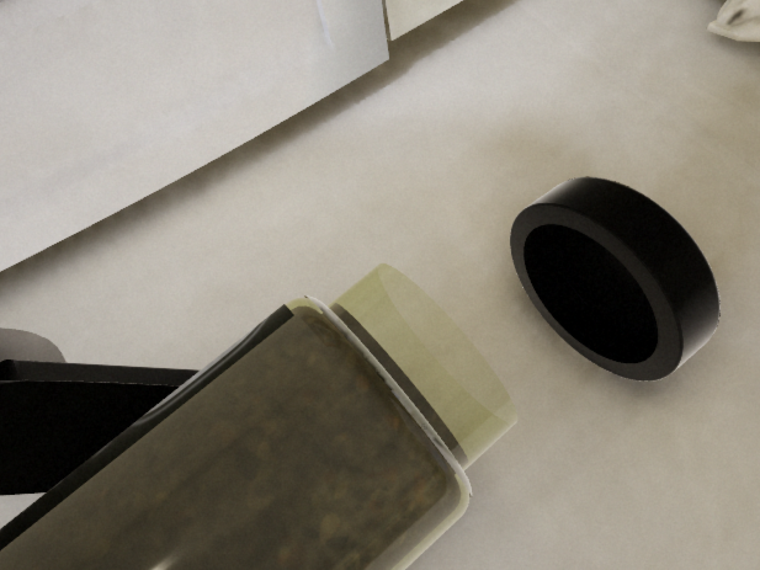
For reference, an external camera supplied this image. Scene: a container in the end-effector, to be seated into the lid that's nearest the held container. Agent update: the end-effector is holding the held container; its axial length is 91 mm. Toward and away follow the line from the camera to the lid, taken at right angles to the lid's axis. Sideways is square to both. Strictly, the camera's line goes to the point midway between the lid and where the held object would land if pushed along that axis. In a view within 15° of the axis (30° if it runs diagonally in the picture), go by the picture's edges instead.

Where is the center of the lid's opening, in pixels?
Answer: (583, 295)

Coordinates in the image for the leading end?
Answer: (442, 343)

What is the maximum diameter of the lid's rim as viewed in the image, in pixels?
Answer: 173 px

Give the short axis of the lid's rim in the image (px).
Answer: 87 px

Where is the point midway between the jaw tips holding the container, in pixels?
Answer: (276, 524)

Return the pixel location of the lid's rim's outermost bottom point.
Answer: (641, 362)

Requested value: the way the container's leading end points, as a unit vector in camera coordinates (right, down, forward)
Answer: [0.77, -0.62, 0.17]

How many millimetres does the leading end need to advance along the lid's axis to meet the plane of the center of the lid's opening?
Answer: 36 mm

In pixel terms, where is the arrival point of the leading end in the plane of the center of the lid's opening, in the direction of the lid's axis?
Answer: (591, 232)

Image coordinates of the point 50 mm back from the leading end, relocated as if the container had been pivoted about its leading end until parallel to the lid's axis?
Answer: (179, 538)

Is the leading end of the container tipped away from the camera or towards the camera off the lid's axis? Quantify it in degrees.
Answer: towards, 6°

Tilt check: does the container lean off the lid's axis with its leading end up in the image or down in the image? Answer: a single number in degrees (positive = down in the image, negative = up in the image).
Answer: -4

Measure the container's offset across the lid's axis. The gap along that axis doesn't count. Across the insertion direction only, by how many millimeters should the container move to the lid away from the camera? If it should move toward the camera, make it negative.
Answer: +17 mm

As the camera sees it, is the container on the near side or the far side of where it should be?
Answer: the near side
